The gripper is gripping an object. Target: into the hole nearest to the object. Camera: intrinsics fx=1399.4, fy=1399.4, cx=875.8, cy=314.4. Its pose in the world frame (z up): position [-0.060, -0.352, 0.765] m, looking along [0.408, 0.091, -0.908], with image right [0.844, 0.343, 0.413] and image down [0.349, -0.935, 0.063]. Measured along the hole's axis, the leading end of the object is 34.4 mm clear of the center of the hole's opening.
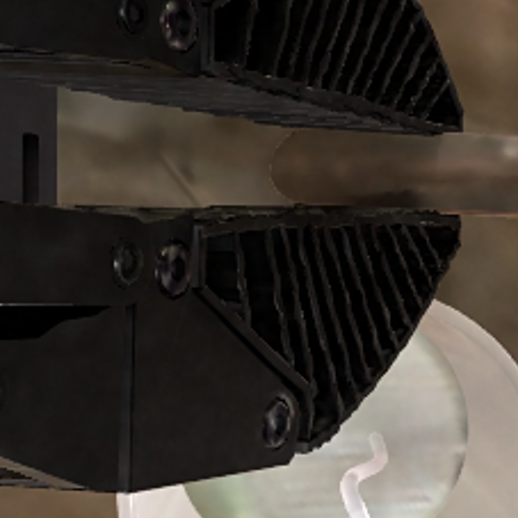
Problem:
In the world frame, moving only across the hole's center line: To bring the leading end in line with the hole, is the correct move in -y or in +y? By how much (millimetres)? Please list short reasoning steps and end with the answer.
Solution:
Move down in the image ≈ 2.5 mm, along [0.36, -0.93, -0.03]
Move away from the camera ≈ -0.4 mm, along [0.46, 0.20, -0.87]
y: 2.5 × -0.93 + -0.4 × 0.2 = -2.4 mm
Answer: 2.4 mm -y
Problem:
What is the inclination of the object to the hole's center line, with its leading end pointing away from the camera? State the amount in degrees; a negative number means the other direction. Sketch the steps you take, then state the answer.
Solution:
If it were straight, the object would be seen about 61° from end-on
It's seen about 60° from end-on
Its rear end leans 61 - 60 = 1° towards the camera, so its leading end points away from the camera
Answer: +1
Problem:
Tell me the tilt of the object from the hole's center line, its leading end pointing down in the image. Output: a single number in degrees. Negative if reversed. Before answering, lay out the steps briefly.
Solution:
Leading end at [272, 165]
20 mm back along its center line: [415, 171]
If it were straight, that would be at [416, 169]
The difference has a component of 2.6 px down in the image
At about 7.57 px/mm, that's 2.6 / 7.57 = 0.3 mm
Its rear end leans asin(0.3 / 20) = 1° that way, so its leading end points up in the image
Answer: -1
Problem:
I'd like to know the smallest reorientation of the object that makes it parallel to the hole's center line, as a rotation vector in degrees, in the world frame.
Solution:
[-1, 1, 1]
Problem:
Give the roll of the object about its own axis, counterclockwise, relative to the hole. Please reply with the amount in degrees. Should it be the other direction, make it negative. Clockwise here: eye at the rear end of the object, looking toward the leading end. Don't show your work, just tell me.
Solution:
-11
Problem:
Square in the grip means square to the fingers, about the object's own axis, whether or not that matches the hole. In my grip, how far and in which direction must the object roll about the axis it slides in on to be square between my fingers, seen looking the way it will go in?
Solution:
11° counterclockwise
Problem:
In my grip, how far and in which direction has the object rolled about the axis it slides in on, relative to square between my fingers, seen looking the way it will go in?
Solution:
11° clockwise
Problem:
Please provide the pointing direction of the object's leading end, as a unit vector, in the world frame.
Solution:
[-0.81, -0.28, -0.51]
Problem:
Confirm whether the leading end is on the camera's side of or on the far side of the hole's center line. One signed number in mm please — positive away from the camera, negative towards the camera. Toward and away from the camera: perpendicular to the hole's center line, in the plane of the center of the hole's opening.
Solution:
+0.4
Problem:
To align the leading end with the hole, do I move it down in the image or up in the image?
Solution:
Down
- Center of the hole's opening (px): [30, 177]
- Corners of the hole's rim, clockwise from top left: [22, 132], [38, 134], [38, 222], [21, 221]
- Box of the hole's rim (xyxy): [21, 132, 38, 222]
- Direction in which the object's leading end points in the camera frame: [-0.99, -0.05, 0.11]
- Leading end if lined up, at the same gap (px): [271, 183]
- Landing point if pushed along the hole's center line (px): [32, 159]
